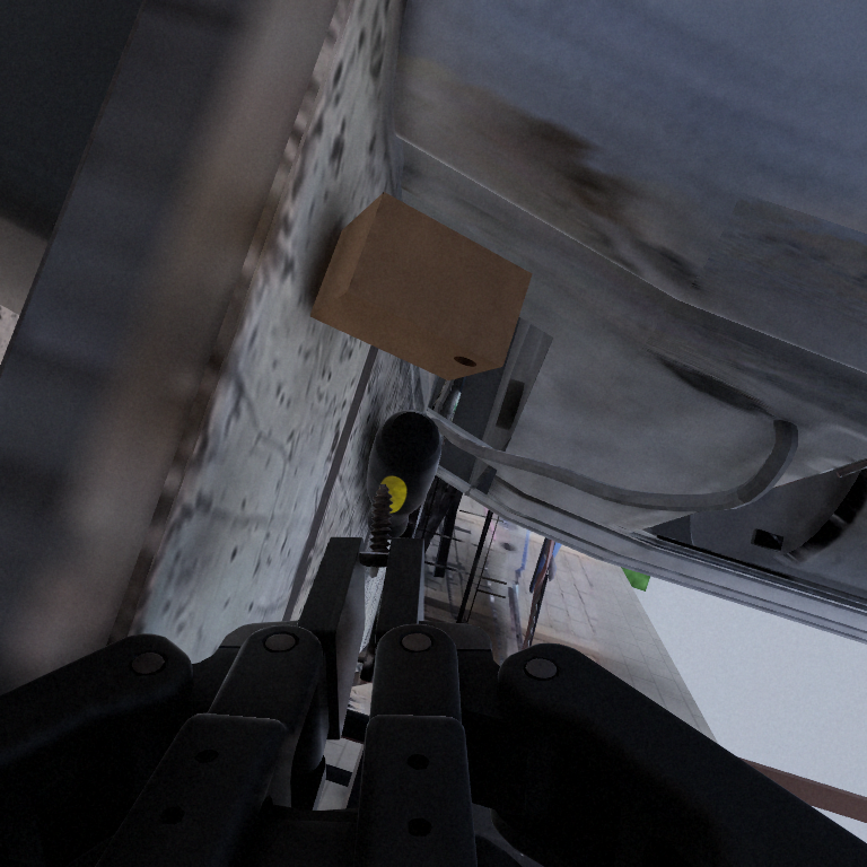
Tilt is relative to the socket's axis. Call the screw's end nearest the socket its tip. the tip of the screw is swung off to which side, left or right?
left

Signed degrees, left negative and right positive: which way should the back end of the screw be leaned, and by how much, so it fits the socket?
-15.2°

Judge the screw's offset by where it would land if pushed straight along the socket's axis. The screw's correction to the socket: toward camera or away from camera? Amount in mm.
Away from camera, 2.3 mm.

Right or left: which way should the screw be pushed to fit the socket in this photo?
It should be pushed to the right.

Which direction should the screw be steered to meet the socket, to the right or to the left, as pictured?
It should be steered to the right.
